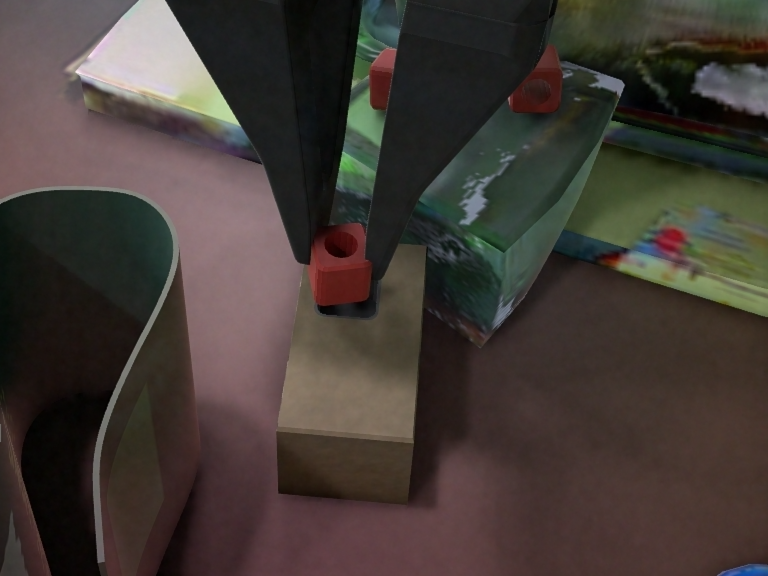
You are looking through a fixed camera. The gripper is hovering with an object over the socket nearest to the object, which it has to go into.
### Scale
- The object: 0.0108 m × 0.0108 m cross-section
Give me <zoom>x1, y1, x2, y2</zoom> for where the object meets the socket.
<zoom>250, 210, 390, 350</zoom>
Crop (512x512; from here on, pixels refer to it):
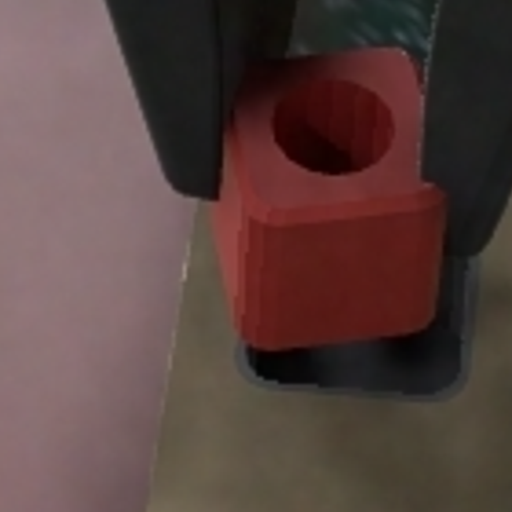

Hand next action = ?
Swing the object's top 5.1° away from the camera, pivoting on its lower end. Twist it 16.5° clockwise, as seen from its top. Move the object 2.1 mm right and 1.6 mm away from the camera. Then slide it straight in.

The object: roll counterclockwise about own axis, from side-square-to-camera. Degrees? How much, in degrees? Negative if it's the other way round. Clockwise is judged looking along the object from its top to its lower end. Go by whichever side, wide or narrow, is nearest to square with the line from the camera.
14.2

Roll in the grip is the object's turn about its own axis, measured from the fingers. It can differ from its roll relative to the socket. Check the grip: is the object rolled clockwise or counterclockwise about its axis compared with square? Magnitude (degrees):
Counterclockwise, 25.3°

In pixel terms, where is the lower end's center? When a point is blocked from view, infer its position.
(322, 268)

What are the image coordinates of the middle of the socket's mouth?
(359, 308)

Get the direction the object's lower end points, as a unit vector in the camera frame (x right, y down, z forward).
[-0.08, 0.60, 0.79]

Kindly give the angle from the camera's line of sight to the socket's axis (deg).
42.0°

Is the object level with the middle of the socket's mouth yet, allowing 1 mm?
No

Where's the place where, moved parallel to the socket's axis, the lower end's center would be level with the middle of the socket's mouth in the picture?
(320, 328)

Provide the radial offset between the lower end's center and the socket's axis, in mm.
2.6 mm

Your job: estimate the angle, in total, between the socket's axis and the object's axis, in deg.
5.5°
